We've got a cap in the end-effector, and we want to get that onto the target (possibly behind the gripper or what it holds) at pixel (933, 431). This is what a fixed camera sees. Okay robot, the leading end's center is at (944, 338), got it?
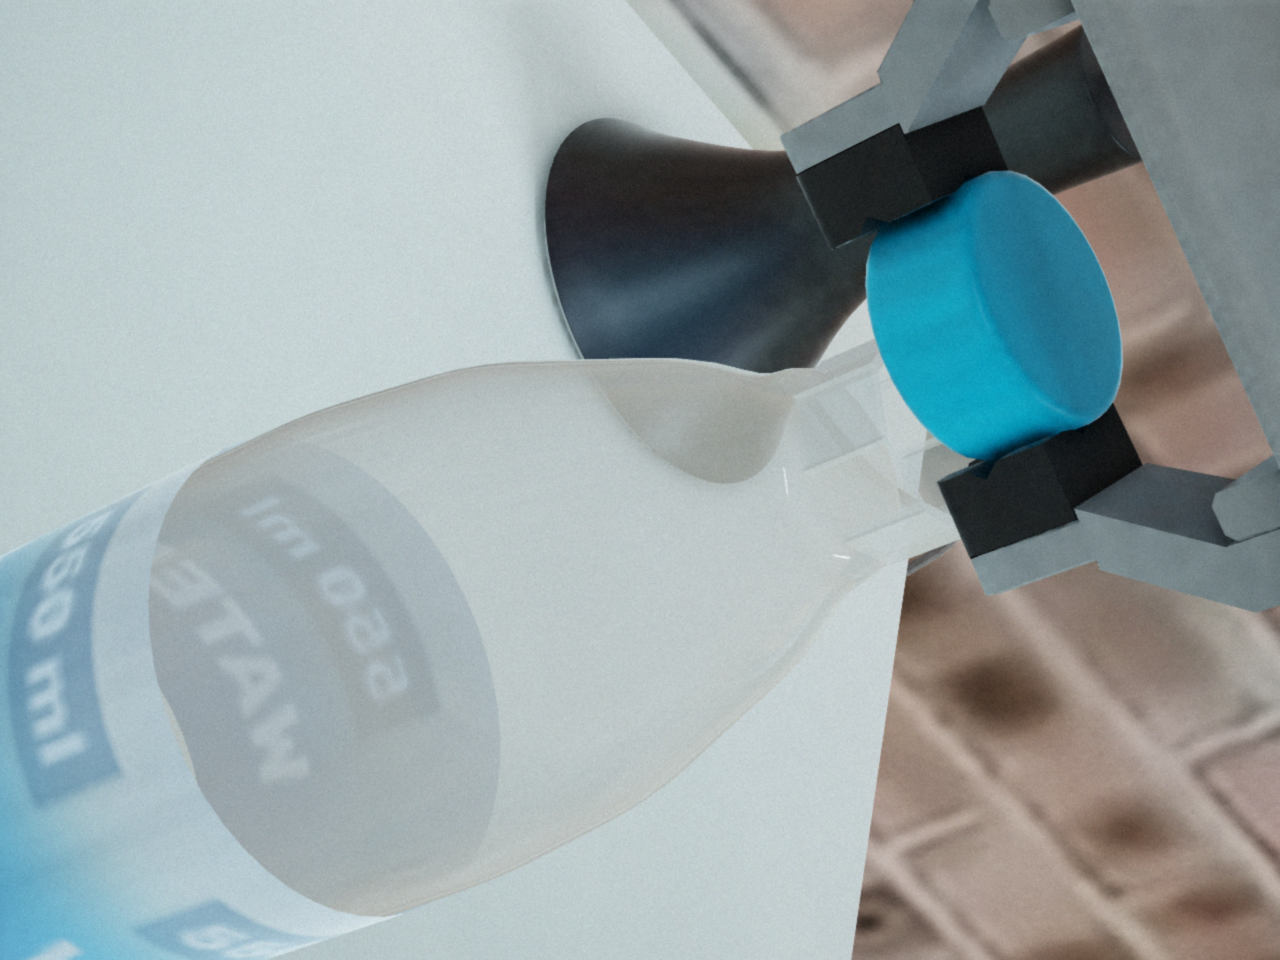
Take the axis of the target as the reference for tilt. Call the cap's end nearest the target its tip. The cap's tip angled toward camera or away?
away
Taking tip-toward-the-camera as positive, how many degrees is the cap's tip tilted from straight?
-4.7 degrees
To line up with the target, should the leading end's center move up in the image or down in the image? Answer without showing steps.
Down
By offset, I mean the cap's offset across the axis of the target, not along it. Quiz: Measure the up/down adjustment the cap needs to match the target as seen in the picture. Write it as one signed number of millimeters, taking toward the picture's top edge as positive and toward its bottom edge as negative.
-9.6 mm
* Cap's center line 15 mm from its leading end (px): (1049, 292)
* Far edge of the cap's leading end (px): (1004, 314)
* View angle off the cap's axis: 59.7°
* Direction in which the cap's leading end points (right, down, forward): [-0.73, 0.31, 0.60]
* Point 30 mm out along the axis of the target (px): (1158, 340)
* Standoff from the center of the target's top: 5.0 mm
